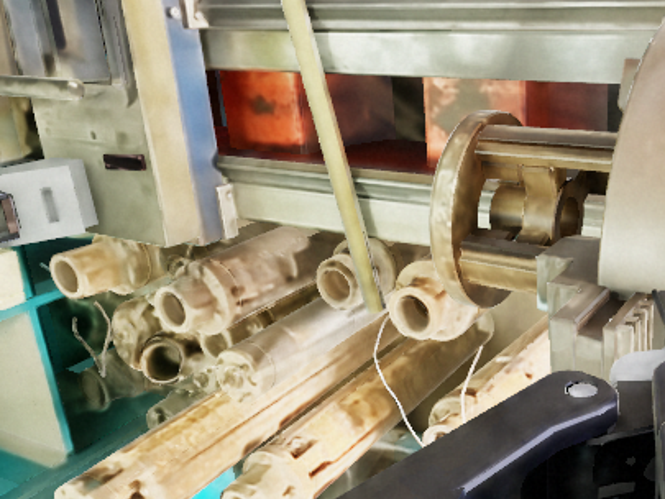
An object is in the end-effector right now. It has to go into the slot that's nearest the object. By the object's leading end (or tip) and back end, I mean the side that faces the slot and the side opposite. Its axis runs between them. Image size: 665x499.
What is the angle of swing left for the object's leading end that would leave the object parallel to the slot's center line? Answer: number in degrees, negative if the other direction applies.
+5
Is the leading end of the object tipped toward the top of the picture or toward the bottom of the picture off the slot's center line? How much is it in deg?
Hard to tell from this view: somewhere between 21° up and 9° down. A closer look or another angle would help.
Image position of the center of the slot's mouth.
(10, 211)
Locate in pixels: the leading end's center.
(11, 213)
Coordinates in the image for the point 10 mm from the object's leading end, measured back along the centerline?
(10, 215)
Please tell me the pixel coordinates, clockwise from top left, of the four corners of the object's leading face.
(1, 197), (11, 195), (20, 230), (11, 231)
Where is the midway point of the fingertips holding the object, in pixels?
(11, 214)
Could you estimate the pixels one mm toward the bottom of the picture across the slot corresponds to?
0.9
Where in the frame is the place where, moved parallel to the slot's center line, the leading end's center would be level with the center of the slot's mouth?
(11, 211)
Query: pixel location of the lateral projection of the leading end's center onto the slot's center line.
(10, 213)
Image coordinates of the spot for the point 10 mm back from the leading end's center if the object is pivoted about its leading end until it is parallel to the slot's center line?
(11, 215)
